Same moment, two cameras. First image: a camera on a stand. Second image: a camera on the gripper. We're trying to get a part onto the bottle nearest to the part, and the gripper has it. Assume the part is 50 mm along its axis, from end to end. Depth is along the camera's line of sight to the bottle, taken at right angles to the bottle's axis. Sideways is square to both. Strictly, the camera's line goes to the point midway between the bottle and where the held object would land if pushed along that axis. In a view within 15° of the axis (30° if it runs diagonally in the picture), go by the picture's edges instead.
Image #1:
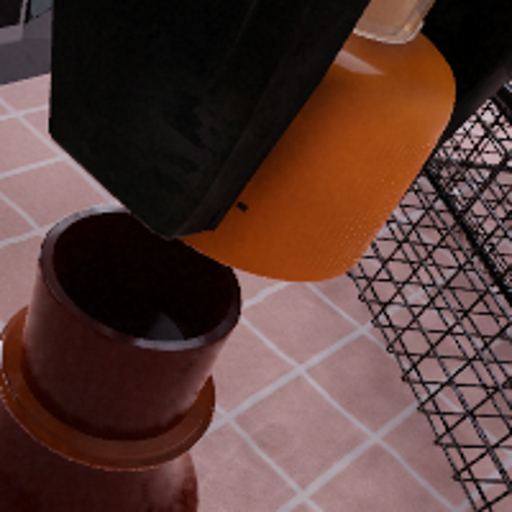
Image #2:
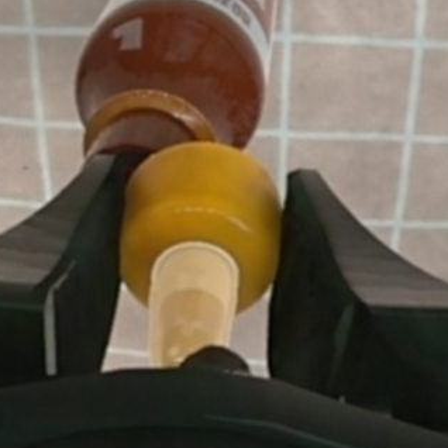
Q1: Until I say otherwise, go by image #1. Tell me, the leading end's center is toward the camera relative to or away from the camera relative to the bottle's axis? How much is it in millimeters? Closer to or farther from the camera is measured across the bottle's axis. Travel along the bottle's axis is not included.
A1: Away, 13.7 mm
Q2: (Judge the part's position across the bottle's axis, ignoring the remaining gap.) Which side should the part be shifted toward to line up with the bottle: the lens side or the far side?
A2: the lens side
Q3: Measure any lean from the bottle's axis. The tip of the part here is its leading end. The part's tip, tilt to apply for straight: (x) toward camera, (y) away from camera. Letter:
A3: y
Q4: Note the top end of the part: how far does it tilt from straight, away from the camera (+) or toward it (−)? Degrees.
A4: 4.1°
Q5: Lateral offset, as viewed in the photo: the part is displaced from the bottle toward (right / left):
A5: Right
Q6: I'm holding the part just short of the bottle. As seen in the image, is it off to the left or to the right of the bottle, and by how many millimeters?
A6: To the right, 6.8 mm
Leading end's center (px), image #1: [239, 195]
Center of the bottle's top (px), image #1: [143, 272]
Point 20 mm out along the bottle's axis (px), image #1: [207, 110]
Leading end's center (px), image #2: [202, 210]
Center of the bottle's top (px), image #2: [133, 195]
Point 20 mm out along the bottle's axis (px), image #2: [113, 250]
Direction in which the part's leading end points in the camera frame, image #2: [0.11, -0.44, 0.89]
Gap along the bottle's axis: 5.4 mm
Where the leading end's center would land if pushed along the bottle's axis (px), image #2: [205, 195]
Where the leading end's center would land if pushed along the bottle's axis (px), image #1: [222, 231]
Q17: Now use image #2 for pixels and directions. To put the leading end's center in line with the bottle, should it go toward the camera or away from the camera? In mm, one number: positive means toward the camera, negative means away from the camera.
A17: -4.8
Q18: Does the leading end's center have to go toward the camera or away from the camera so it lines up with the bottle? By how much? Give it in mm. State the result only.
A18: Away, 4.8 mm
